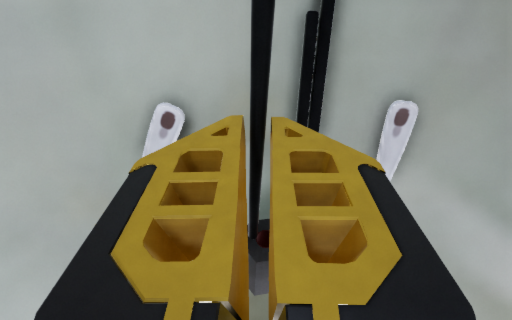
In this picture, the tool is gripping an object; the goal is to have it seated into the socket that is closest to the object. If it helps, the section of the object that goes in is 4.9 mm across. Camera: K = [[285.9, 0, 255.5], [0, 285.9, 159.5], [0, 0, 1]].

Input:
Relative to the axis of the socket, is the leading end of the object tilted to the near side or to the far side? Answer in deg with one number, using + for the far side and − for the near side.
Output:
-6

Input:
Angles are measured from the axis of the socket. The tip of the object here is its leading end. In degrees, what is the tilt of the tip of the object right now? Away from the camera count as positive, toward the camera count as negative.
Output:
-6°

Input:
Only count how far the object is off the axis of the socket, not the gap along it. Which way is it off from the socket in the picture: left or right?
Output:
Left

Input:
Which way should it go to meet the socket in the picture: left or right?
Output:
Right

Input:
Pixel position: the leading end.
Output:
[252, 236]

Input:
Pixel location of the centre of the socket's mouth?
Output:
[265, 238]

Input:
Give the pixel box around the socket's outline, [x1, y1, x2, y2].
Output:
[256, 230, 274, 247]

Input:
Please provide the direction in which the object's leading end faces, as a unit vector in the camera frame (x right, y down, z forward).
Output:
[-0.03, 0.77, 0.63]

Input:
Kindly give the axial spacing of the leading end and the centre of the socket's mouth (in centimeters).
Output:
0.14 cm

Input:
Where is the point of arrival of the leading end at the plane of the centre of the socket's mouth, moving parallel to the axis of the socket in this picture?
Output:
[252, 238]

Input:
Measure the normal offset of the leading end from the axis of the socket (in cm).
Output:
0.63 cm
